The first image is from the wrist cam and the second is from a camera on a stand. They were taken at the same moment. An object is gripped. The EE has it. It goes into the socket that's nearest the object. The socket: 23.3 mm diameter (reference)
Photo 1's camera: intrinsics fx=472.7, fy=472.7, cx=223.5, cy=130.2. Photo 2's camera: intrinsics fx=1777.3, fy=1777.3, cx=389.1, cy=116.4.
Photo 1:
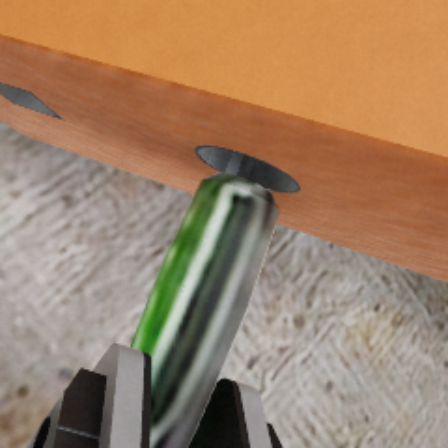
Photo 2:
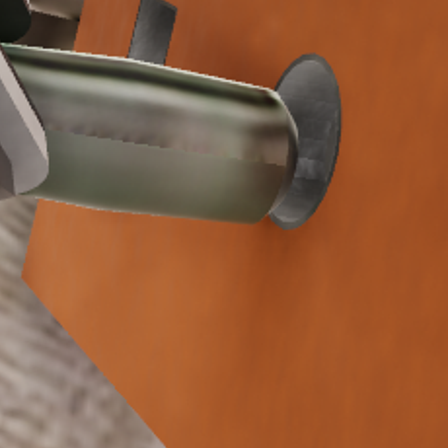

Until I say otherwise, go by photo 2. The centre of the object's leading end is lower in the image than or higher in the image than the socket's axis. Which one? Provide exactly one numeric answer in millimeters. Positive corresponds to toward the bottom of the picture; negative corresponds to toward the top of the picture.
3.1
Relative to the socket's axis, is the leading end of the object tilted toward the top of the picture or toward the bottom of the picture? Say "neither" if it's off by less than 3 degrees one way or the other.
neither
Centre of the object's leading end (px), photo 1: (244, 185)
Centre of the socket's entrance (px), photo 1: (246, 170)
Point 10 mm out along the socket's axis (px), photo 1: (230, 211)
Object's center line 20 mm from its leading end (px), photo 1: (211, 268)
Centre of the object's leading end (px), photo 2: (276, 159)
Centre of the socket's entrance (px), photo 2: (298, 141)
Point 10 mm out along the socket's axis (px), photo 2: (235, 130)
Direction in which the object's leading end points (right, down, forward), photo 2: [0.87, 0.15, 0.47]
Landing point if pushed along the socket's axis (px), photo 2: (293, 162)
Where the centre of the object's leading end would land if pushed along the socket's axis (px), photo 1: (248, 174)
